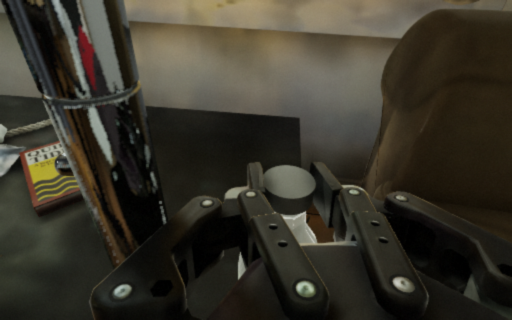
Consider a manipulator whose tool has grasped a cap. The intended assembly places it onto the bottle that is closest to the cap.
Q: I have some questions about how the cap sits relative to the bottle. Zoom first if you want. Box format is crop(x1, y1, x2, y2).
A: crop(250, 160, 350, 260)
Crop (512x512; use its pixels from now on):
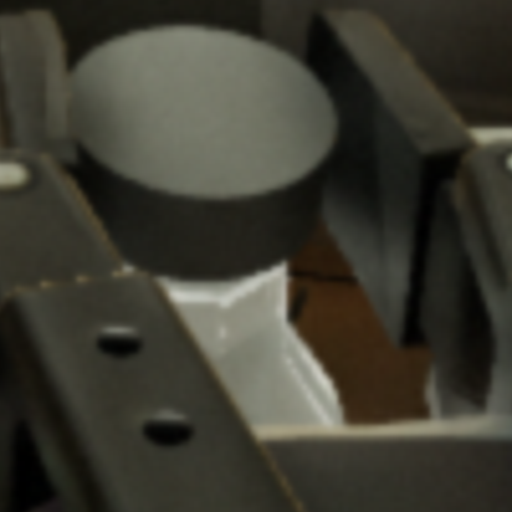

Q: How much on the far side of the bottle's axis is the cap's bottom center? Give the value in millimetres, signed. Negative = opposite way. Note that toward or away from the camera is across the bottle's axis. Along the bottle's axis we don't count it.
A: -4.8

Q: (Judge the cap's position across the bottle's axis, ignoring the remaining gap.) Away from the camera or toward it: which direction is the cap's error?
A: Toward the camera.

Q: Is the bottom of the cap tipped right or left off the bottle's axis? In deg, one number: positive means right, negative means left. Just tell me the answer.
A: 0

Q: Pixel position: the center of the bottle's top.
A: [188, 230]

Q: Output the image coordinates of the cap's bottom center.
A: [188, 188]

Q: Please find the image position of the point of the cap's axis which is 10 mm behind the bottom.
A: [197, 119]

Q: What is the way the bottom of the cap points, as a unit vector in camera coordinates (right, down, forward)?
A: [-0.03, 0.82, 0.56]

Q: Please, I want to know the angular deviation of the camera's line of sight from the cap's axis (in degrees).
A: 49

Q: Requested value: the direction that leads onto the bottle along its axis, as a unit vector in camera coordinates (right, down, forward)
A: [-0.03, 0.82, 0.58]

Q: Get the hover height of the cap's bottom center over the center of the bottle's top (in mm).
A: 11.0

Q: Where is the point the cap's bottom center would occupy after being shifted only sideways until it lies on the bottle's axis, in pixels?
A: [197, 161]

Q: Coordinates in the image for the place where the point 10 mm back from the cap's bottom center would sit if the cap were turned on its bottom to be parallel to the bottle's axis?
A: [197, 120]

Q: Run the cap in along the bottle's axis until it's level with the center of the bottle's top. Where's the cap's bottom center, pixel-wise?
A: [180, 257]
